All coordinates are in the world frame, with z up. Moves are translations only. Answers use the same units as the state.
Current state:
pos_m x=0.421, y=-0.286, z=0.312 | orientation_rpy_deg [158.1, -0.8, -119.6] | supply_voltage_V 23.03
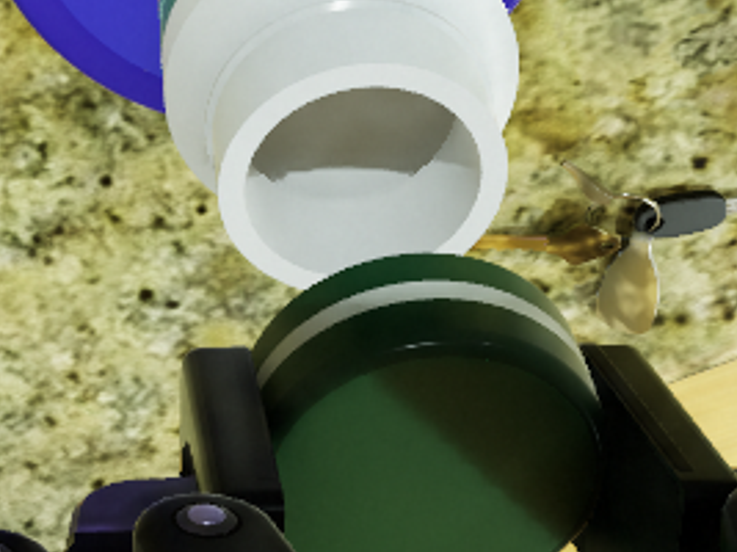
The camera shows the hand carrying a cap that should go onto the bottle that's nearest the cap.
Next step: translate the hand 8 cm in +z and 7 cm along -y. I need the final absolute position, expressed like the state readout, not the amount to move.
x=0.421, y=-0.356, z=0.392
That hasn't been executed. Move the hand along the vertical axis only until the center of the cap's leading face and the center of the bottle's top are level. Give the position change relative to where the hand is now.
x=0.000, y=0.000, z=-0.036
